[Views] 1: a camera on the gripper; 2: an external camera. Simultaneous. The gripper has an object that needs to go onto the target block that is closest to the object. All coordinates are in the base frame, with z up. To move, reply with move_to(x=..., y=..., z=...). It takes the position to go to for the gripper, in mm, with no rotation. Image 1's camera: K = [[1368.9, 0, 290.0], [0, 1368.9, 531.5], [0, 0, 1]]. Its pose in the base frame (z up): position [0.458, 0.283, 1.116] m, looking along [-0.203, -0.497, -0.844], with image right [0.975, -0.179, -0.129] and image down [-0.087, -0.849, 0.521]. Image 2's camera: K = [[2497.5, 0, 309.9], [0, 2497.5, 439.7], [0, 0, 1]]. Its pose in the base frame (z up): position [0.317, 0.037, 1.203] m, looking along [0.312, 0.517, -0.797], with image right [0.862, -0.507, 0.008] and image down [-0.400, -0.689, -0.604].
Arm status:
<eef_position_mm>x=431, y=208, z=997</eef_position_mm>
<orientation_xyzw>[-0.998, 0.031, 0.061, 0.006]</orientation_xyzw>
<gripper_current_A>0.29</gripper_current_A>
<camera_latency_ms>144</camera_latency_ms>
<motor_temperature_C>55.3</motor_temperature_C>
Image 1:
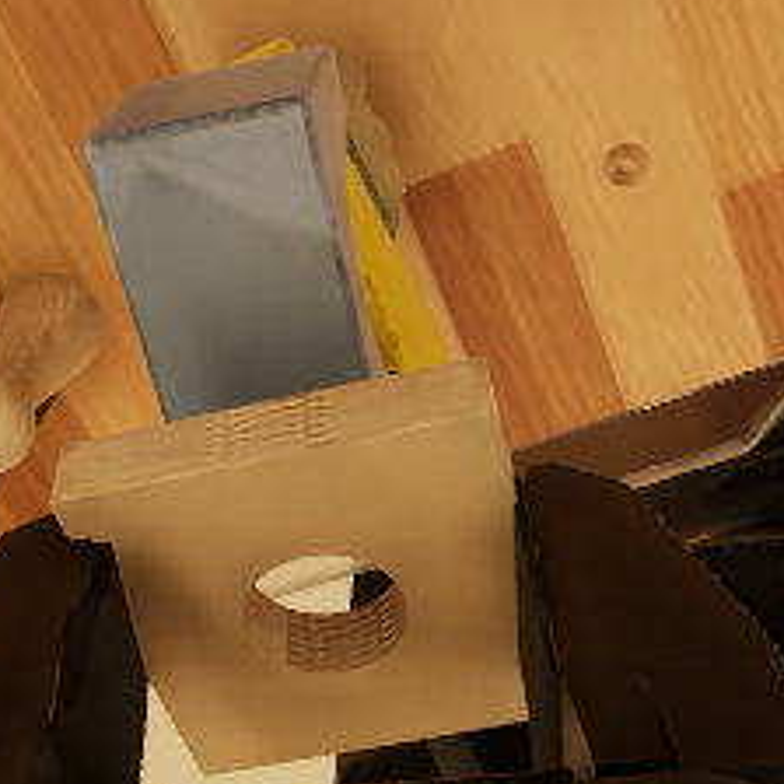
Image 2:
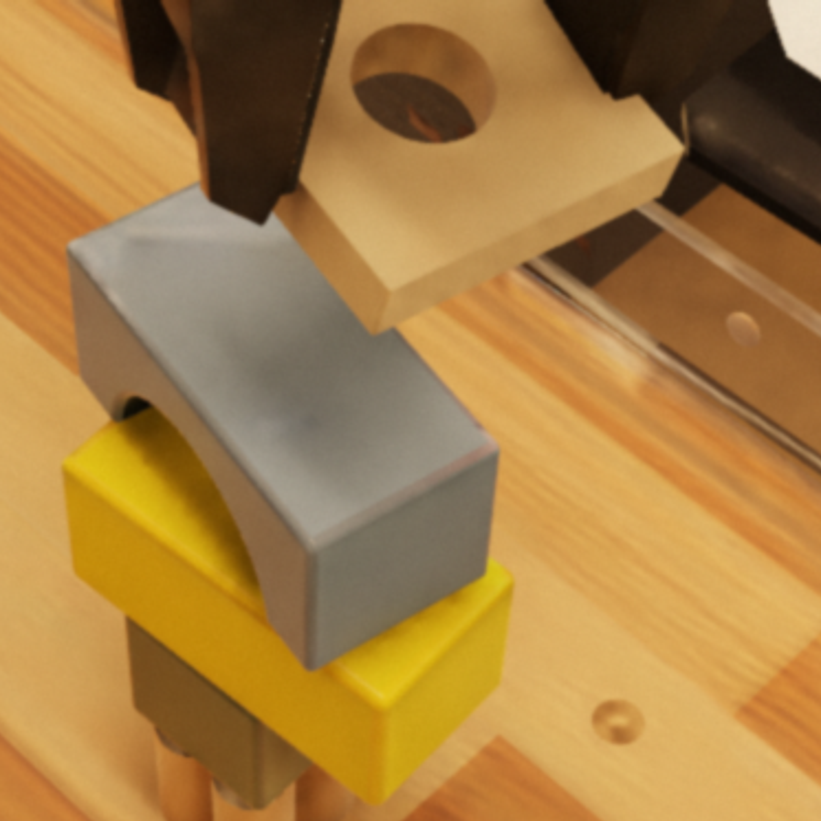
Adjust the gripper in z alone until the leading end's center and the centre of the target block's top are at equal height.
move_to(x=431, y=208, z=958)
